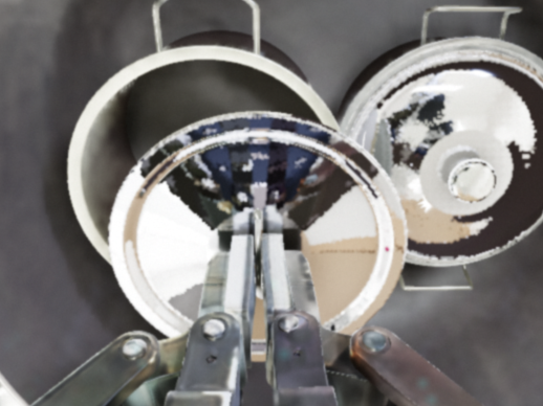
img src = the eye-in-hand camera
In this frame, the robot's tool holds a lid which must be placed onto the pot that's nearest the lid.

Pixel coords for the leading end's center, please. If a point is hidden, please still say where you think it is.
x=258, y=248
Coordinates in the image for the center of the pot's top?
x=210, y=187
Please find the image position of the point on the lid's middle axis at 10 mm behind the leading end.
x=258, y=266
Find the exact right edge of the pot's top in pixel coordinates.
x=349, y=201
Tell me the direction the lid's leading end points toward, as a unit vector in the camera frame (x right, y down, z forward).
[-0.02, -0.44, 0.90]
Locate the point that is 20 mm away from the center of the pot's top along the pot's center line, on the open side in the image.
x=204, y=214
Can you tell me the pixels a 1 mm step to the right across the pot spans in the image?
2.9
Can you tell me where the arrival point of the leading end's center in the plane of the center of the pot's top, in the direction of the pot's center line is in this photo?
x=258, y=231
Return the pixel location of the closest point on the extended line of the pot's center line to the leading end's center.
x=207, y=202
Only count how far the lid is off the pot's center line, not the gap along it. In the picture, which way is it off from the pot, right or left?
right
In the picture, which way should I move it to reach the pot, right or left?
left
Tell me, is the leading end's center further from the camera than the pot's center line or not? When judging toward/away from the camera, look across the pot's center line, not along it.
yes
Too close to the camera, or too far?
Too far.
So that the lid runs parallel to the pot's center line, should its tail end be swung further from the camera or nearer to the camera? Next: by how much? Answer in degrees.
nearer, 4°
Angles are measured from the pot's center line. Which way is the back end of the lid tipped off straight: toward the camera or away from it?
The back end is tipped away from the camera.
